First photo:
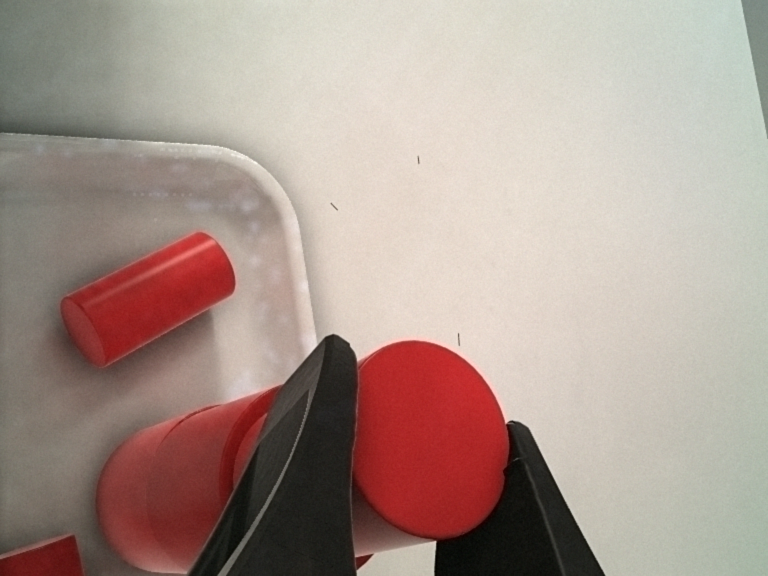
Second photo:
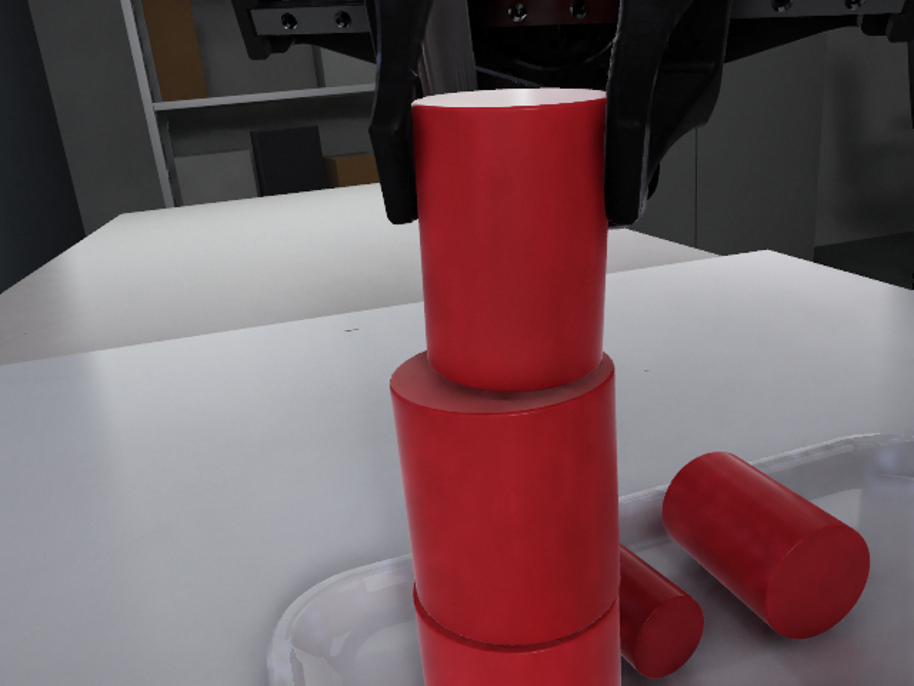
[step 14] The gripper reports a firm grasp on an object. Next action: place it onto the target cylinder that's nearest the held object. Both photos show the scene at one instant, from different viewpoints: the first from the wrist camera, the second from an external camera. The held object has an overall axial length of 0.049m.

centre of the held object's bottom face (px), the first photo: [308, 481]
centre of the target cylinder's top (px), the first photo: [314, 479]
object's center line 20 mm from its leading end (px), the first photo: [351, 465]
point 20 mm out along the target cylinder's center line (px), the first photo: [361, 473]
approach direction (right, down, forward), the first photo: [-0.54, 0.24, 0.80]
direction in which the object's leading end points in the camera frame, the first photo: [-0.50, 0.34, 0.79]
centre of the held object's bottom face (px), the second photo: [514, 353]
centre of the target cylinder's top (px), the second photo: [500, 367]
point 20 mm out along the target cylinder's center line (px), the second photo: [492, 270]
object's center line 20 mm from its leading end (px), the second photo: [512, 257]
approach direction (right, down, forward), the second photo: [0.09, 0.95, 0.31]
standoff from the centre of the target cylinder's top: 2.5 mm
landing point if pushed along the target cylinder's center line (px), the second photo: [514, 364]
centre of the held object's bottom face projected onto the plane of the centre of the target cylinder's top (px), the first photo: [302, 482]

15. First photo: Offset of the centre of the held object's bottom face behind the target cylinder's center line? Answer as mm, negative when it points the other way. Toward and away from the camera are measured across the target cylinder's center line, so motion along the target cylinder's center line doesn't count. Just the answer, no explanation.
-3.1

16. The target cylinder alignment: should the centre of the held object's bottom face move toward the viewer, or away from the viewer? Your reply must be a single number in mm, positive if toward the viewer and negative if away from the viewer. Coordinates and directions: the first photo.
-3.1

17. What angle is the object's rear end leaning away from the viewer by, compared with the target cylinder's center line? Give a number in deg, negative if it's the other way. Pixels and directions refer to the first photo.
-1

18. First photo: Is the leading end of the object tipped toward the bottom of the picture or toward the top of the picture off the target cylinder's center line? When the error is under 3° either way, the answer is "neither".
down
